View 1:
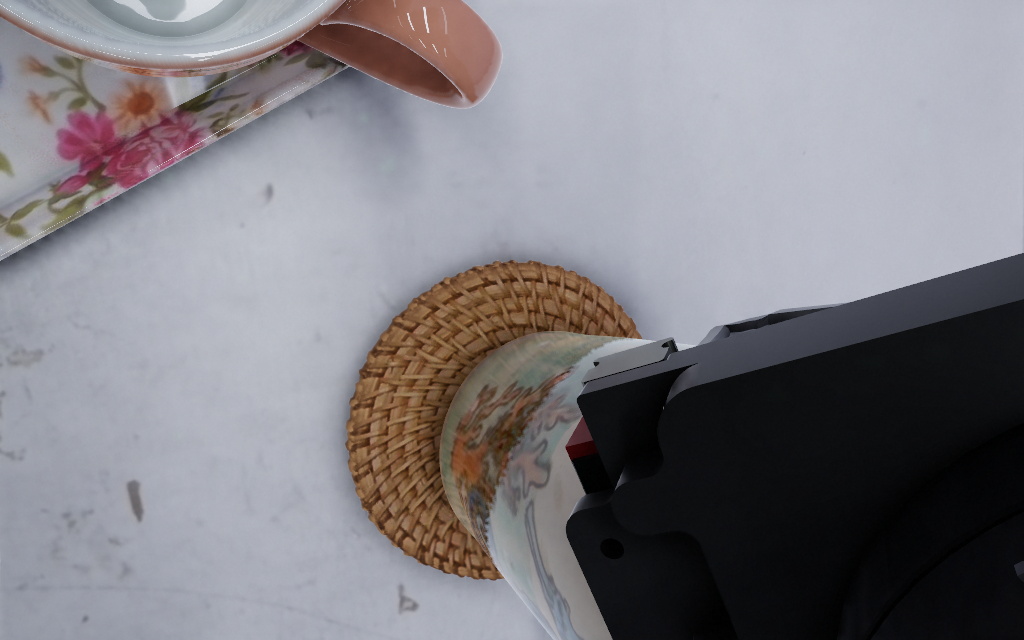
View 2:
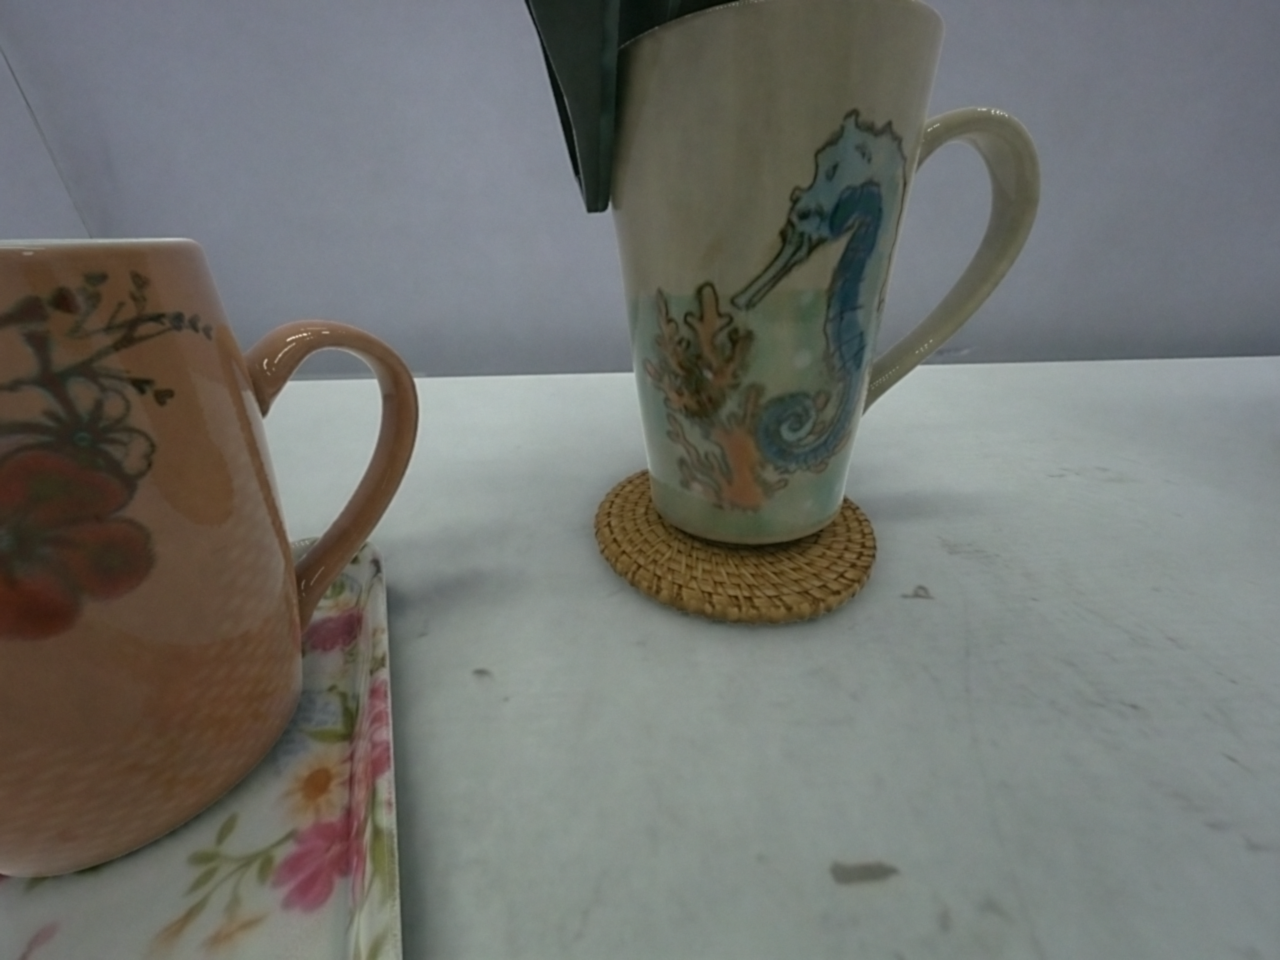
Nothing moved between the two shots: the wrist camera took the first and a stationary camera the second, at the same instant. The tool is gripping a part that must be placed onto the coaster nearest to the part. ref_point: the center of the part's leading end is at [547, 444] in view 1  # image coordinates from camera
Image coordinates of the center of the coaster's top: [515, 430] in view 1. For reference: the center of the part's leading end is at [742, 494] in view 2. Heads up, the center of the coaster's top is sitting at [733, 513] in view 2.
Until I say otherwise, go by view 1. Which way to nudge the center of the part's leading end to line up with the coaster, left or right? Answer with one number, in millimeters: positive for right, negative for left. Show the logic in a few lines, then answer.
Leading end at [547, 444], coaster at [515, 430]
Gap along the axis ≈ 3.0 mm
Pushed straight on, it lands at [543, 441]
Its miss has a component of 29.1 px right
Scale that way ≈ 2.81 px/mm
Offset = 29.1 / 2.81 = 10.4 mm
Answer: -10.4
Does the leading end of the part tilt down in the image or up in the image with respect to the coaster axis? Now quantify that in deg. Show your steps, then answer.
Leading end at [547, 444]
10 mm back along its center line: [560, 451]
If it were straight, that would be at [559, 453]
The difference has a component of 2.0 px up in the image
At about 2.98 px/mm, that's 2.0 / 2.98 = 0.7 mm
Its back end leans asin(0.7 / 10) = 4° that way, so its leading end points down in the image
Answer: down, 4 degrees
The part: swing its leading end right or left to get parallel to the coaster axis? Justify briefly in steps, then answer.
Leading end at [547, 444]
10 mm back along its center line: [560, 451]
If it were straight, that would be at [559, 453]
The difference has a component of 1.1 px right
At about 2.88 px/mm, that's 1.1 / 2.88 = 0.4 mm
Its back end leans asin(0.4 / 10) = 2° that way, so its leading end points left
Answer: right
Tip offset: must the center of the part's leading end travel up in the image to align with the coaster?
yes
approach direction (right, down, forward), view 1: [-0.36, -0.17, 0.92]
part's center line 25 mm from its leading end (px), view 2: [744, 438]
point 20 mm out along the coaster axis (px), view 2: [738, 468]
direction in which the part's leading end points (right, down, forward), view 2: [0.07, 0.90, 0.44]
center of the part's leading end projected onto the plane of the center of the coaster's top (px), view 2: [742, 500]
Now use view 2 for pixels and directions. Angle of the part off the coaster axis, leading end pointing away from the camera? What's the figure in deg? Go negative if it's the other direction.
-1
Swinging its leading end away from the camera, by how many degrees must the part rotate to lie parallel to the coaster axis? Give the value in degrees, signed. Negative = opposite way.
1
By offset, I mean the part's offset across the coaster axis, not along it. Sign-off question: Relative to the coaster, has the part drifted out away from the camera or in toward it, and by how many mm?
Out away from the camera, 11.1 mm
